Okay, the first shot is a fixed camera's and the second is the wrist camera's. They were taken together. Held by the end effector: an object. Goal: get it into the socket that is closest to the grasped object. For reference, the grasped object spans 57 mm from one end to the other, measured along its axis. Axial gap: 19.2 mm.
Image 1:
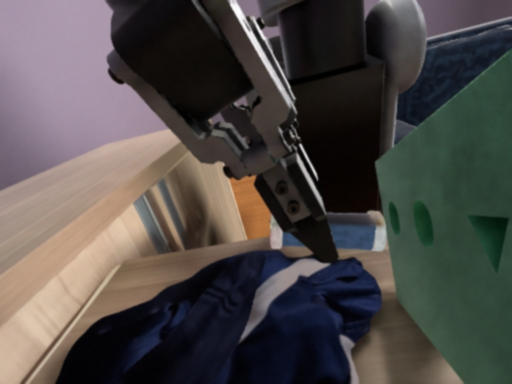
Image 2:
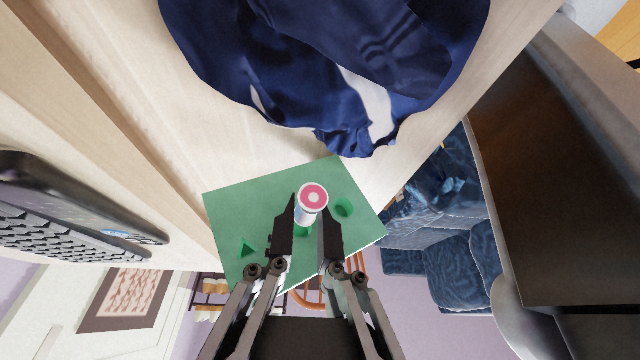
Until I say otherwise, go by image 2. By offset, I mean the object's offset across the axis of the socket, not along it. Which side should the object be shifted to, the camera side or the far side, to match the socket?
The camera side, 2.5 mm.

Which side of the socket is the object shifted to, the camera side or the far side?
The far side, 2.5 mm.

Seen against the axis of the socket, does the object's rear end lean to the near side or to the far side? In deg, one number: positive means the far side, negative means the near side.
-8
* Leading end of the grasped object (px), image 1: (380,230)
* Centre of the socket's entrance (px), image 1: (422,223)
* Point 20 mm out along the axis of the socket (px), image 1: (379,227)
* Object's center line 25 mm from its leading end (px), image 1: (330,230)
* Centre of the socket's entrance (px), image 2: (299,225)
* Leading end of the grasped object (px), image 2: (303,215)
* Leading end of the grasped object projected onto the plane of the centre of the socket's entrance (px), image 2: (300,223)
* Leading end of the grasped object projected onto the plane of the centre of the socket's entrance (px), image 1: (422,226)
